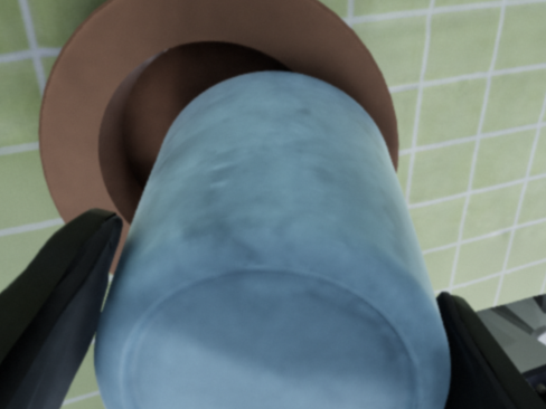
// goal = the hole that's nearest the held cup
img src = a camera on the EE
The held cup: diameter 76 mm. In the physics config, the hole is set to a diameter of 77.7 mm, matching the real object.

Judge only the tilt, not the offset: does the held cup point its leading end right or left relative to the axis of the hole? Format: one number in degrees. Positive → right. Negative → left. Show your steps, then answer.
Leading end at (272, 186)
50 mm back along its center line: (269, 274)
If it were straight, that would be at (269, 273)
The difference has a component of 0.1 px left
At about 4.52 px/mm, that's 0.1 / 4.52 = 0.0 mm
Its rear end leans asin(0.0 / 50) = 0° that way
Answer: 0
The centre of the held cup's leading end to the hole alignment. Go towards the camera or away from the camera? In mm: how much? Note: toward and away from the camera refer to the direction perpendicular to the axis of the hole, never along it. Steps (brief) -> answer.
Leading end at (272, 186), hole at (214, 161)
Gap along the axis ≈ 2.8 mm
Pushed straight in, it lands at (272, 183)
Its miss has a component of 10.4 px away from the camera
Scale that way ≈ 2.83 px/mm
Offset = 10.4 / 2.83 = 3.7 mm
Answer: towards, 3.7 mm
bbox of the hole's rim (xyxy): [98, 41, 332, 263]
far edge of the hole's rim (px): (196, 262)
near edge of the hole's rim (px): (235, 42)
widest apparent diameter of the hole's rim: 237 px
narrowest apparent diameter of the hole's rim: 220 px
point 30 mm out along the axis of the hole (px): (199, 198)
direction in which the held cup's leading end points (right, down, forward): [0.07, -0.32, 0.95]
